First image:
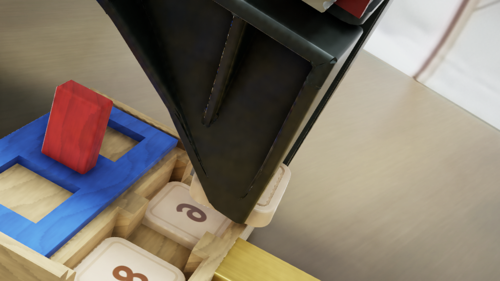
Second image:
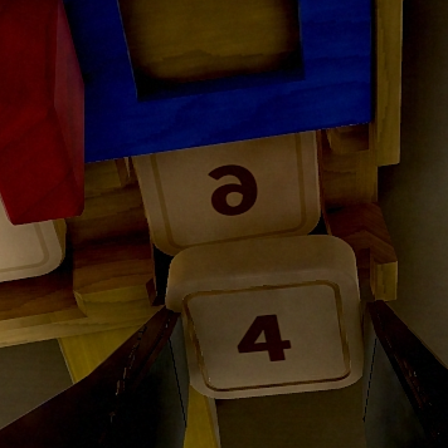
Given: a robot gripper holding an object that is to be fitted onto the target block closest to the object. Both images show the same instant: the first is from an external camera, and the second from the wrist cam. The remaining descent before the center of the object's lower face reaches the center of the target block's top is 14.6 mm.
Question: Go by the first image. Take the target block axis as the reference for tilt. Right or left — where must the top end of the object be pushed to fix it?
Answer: It must be pushed to the right.

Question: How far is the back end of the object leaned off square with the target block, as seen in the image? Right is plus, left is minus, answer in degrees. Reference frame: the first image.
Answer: -3.5°

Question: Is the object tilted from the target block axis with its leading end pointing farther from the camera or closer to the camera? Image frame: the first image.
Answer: Farther

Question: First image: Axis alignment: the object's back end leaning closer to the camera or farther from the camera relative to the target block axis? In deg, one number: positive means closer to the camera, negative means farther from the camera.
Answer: 8.2

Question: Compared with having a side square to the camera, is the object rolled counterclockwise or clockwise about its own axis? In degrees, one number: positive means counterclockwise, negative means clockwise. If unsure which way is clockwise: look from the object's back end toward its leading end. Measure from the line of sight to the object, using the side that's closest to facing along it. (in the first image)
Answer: -7.3

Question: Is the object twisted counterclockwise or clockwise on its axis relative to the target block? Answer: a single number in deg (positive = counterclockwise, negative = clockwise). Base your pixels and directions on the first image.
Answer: 3.3
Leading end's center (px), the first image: (238, 190)
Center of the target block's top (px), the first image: (191, 212)
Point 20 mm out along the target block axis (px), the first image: (209, 165)
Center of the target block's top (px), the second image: (232, 189)
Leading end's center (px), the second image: (270, 302)
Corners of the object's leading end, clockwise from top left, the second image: (162, 246), (352, 228), (366, 351), (198, 367)
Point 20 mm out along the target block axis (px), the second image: (247, 281)
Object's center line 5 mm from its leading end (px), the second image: (270, 326)
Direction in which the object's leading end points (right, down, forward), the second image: [-0.05, -0.65, 0.76]
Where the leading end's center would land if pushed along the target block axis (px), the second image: (258, 237)
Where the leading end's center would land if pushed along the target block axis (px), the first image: (224, 223)

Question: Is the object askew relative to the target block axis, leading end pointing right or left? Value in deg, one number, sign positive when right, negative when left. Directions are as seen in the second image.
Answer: 8.6
